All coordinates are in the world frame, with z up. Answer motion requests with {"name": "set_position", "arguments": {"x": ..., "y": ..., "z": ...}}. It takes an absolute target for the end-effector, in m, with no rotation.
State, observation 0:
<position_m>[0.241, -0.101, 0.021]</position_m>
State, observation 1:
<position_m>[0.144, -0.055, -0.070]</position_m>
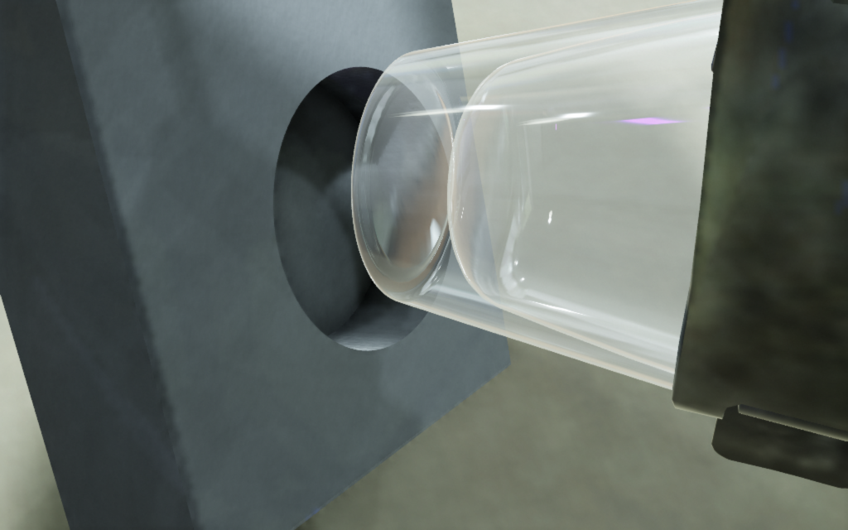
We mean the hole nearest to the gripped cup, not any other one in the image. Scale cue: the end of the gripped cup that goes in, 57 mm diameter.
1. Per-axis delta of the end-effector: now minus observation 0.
[-0.097, 0.046, -0.091]
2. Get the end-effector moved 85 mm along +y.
{"name": "set_position", "arguments": {"x": 0.144, "y": 0.030, "z": -0.070}}
